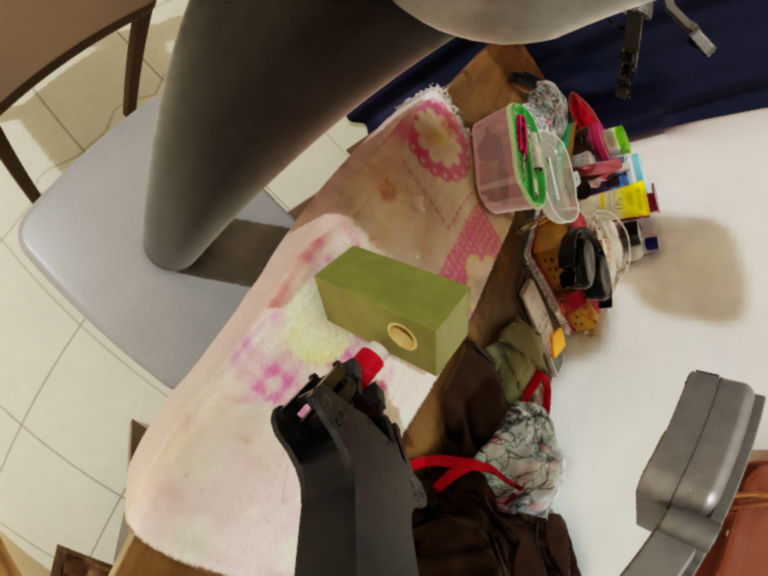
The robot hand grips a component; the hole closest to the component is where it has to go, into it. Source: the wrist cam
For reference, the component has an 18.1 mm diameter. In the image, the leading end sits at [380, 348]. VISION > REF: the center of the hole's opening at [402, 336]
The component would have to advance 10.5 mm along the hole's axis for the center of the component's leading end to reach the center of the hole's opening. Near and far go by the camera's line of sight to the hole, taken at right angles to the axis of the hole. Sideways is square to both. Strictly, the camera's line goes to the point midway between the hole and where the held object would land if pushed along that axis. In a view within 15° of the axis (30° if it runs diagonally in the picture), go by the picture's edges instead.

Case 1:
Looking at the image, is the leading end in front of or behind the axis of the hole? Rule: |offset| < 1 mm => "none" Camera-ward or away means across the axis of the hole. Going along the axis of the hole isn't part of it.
Behind
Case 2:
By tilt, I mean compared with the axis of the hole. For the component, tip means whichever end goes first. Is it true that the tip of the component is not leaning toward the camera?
No
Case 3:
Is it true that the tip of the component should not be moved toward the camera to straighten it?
Yes
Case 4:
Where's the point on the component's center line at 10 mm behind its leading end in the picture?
[370, 359]
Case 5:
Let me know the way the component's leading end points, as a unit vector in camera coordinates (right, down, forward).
[0.61, -0.64, 0.47]
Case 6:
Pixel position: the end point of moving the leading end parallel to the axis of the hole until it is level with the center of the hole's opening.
[389, 338]
